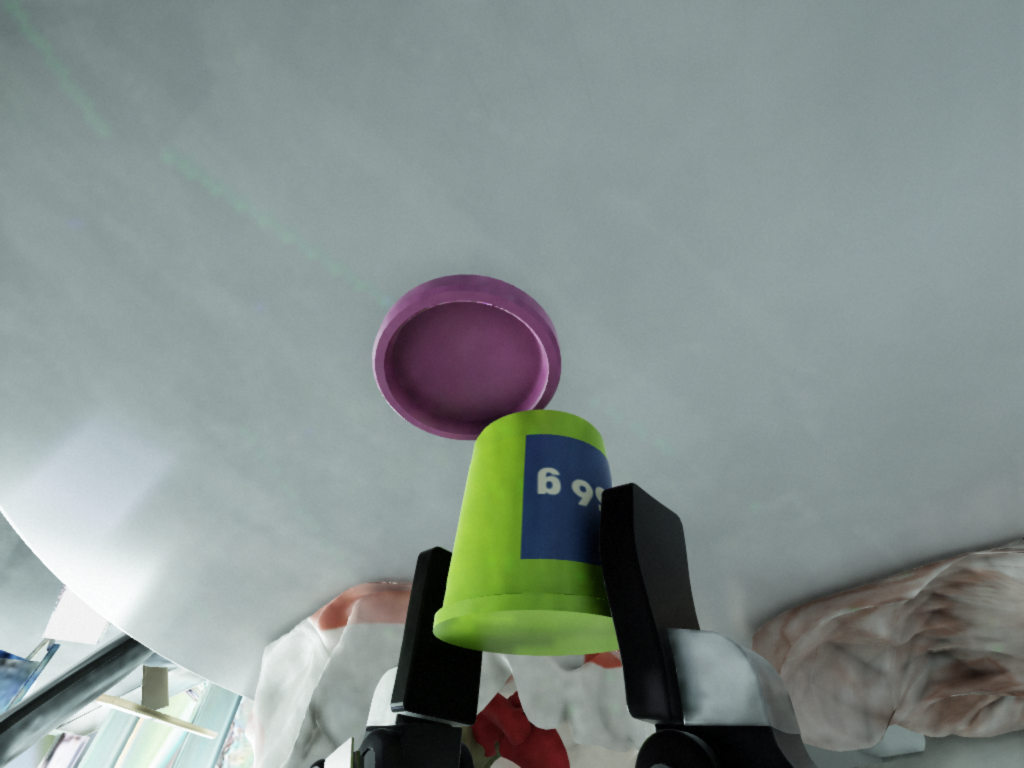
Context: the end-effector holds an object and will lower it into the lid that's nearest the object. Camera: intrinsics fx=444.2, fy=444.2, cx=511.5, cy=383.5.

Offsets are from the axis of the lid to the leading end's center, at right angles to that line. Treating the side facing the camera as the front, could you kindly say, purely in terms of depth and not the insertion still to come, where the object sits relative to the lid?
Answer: Behind it
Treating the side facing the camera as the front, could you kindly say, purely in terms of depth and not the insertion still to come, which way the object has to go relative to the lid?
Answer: Toward the front
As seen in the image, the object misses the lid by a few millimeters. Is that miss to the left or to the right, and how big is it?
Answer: To the right, 20.2 mm
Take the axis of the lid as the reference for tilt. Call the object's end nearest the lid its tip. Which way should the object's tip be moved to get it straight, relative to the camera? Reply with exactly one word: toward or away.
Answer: away
